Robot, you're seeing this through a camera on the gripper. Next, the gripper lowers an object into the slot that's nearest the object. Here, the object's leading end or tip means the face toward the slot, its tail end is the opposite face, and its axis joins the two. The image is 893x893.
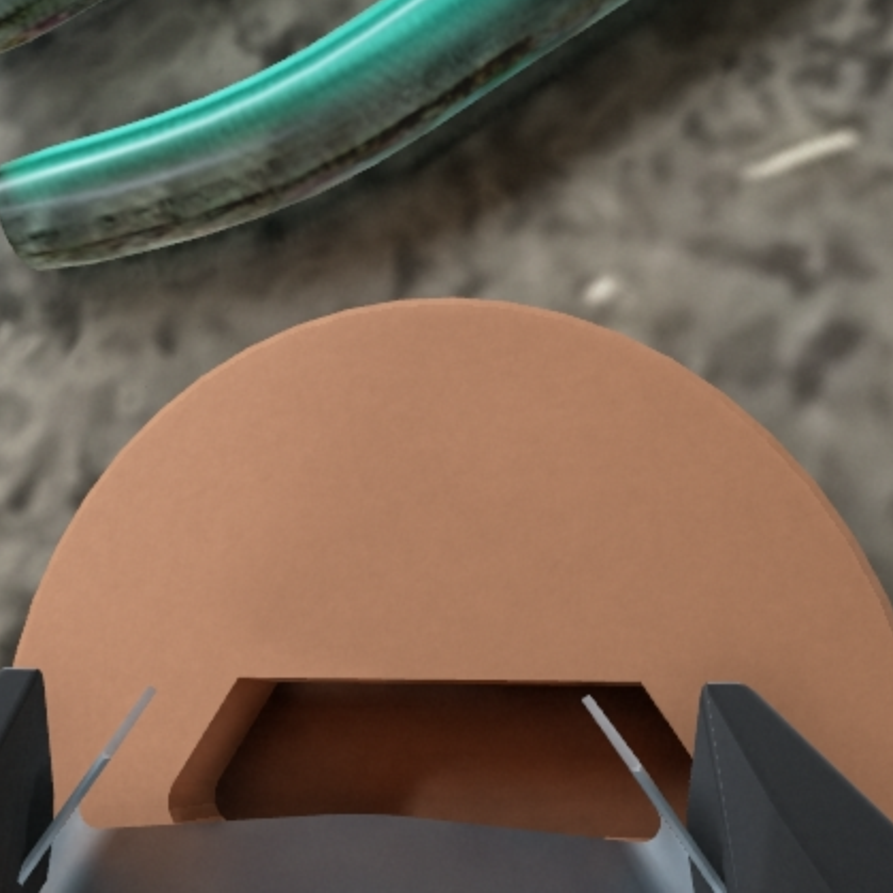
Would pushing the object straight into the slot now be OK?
Not yet. Tilt the object's tail end 11.4 deg to the left and 11.7 deg toward the top of the picture, pivoting on its leading end. Shift the object 3 mm to the right. Then guide it straight in.
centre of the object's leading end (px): (367, 767)
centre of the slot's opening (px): (434, 759)
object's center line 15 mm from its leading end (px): (368, 820)
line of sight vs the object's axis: 12.8 deg
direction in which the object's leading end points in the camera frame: [0.04, 0.20, 0.98]

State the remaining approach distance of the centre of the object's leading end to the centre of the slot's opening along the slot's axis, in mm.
Can't tell exactly when looking along the axis: about 3 to 18 mm. A side view would settle it.
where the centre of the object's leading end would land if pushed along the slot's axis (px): (402, 763)
